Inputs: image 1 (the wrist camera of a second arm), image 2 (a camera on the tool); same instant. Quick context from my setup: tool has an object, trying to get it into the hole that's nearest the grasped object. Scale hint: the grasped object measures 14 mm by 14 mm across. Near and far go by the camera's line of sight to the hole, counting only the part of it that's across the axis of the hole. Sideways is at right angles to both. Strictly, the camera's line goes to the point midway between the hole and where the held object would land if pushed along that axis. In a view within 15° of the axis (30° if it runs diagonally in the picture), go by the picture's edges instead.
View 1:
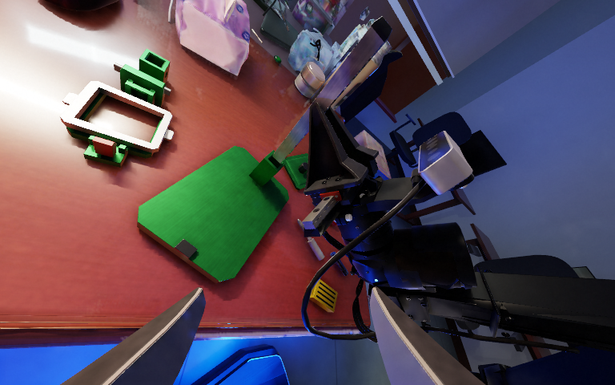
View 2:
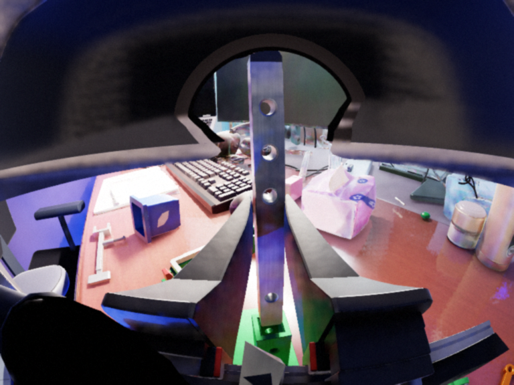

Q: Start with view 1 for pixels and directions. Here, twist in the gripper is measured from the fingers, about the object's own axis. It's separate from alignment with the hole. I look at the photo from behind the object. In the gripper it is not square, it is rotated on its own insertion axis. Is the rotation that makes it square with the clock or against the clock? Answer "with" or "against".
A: with

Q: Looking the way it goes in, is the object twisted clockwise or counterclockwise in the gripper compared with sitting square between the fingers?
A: It's twisted counterclockwise in the gripper.

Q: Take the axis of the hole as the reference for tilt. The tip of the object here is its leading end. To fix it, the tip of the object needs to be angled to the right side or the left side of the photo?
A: It needs to be angled to the left side.
